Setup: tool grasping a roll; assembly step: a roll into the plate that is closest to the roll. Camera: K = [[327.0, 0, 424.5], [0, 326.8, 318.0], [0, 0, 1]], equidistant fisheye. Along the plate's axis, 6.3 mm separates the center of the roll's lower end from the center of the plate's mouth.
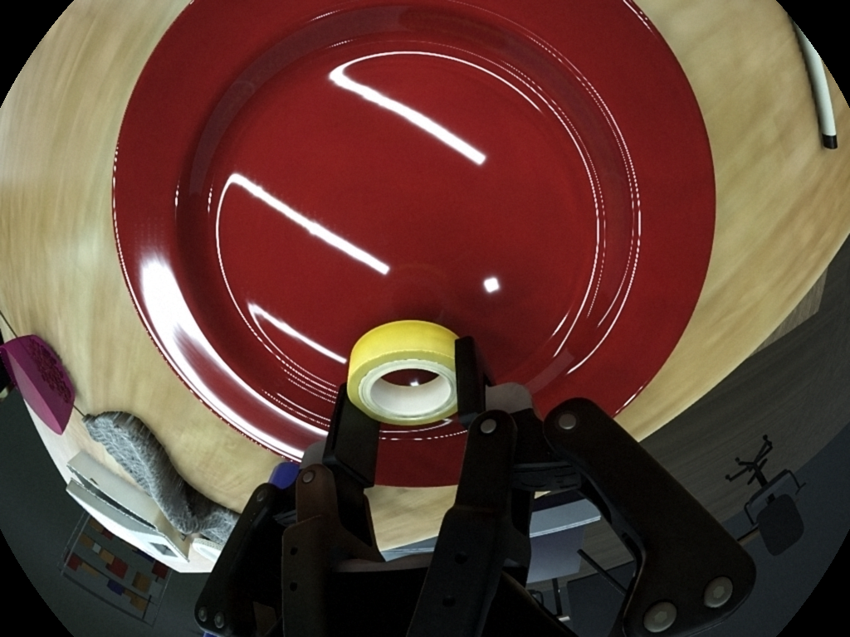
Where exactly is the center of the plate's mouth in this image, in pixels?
(388, 272)
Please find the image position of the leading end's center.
(409, 363)
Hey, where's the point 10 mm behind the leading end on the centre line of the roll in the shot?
(410, 384)
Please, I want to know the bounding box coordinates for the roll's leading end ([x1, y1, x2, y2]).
[350, 319, 467, 397]
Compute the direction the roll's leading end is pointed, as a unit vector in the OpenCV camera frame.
[-0.06, -0.66, 0.75]
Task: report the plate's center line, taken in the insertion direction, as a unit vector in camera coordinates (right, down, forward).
[0.03, -0.51, 0.86]
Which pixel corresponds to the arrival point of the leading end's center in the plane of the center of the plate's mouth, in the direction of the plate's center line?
(410, 353)
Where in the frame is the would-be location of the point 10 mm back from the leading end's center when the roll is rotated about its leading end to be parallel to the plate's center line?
(407, 380)
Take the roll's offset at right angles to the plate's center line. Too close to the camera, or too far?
Too far.
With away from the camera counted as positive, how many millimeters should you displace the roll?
-33 mm
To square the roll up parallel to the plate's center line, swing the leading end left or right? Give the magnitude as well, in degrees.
7.1° right
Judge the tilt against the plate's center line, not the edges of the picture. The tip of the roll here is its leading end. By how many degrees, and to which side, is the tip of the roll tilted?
7.1° to the left
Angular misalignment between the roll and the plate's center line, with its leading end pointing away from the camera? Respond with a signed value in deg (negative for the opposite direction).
-8.9
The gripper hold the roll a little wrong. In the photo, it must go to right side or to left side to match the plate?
Left side
